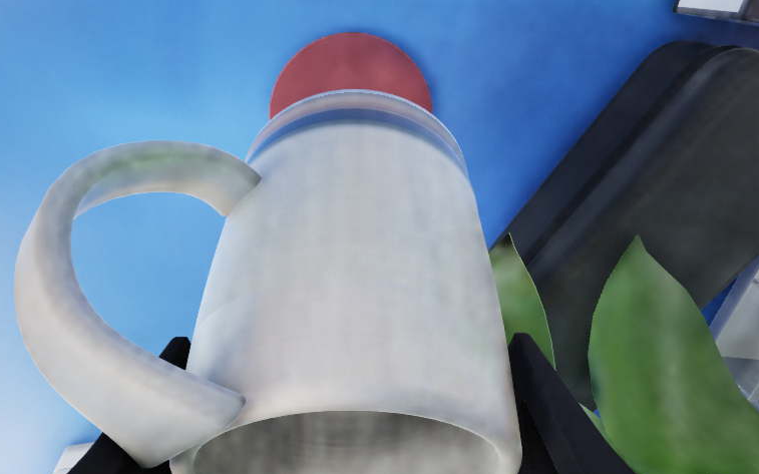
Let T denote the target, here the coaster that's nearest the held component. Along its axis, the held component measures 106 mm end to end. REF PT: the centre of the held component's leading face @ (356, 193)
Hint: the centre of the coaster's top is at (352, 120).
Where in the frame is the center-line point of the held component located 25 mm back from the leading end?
(355, 239)

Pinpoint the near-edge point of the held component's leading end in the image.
(322, 92)

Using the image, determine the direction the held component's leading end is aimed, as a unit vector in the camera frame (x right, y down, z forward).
[-0.03, -0.67, 0.74]

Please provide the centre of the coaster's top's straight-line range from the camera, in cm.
28.0 cm

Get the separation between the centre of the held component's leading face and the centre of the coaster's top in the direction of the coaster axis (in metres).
0.1009

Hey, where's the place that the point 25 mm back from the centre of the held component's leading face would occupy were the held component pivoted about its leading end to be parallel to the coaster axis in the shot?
(362, 223)

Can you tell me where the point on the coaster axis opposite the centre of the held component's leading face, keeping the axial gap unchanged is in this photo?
(375, 192)

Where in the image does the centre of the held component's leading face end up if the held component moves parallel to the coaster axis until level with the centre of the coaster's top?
(339, 120)

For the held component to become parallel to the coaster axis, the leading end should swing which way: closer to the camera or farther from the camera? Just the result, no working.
farther

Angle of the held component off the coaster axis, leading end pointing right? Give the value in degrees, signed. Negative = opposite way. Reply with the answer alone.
8

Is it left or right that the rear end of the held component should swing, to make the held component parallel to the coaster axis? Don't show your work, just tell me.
right
